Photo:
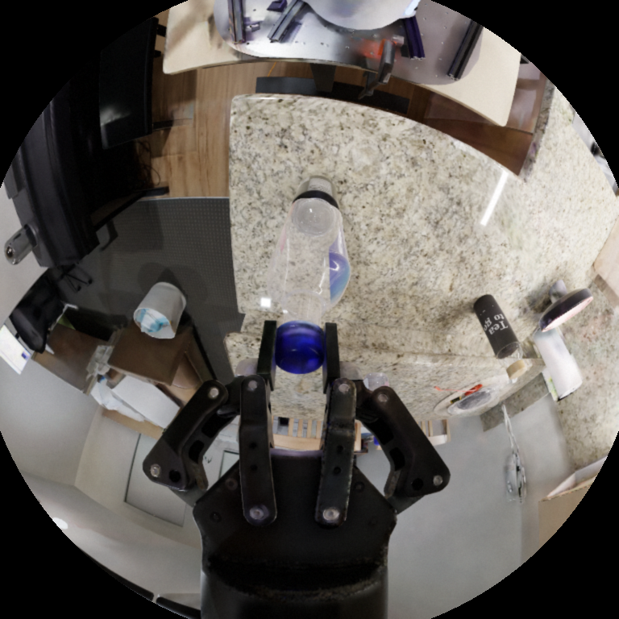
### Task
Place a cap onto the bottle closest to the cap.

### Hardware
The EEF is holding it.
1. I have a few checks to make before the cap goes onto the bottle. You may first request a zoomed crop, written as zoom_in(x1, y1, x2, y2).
zoom_in(250, 290, 350, 390)
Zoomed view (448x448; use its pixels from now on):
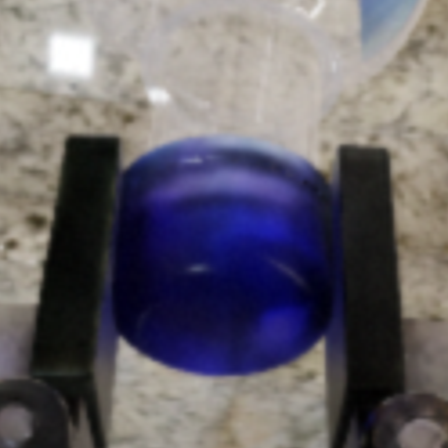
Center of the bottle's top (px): [230, 176]
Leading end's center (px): [223, 206]
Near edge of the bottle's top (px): [237, 117]
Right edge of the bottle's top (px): [318, 185]
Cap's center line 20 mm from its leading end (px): [219, 331]
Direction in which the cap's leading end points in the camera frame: [0.00, -0.71, 0.70]
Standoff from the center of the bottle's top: 7 mm
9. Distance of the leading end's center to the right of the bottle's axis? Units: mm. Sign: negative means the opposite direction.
-1
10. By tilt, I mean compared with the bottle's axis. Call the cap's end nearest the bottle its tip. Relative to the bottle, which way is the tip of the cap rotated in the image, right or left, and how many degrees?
Left, 3 degrees
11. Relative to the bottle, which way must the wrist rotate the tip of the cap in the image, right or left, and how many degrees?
Right, 3 degrees
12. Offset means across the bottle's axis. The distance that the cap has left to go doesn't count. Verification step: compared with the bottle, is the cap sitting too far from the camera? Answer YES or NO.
NO
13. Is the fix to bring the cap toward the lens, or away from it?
Away from the lens, 2 mm.
